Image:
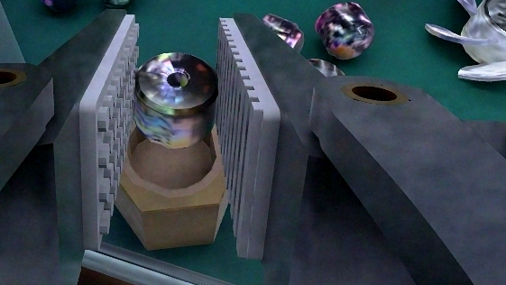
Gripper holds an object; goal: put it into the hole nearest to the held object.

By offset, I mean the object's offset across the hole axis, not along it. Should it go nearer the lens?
No

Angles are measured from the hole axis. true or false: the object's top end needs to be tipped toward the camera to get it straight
true

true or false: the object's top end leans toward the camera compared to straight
false

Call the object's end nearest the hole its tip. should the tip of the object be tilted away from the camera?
yes

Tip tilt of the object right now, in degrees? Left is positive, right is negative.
+3.8°

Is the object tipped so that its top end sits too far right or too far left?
right
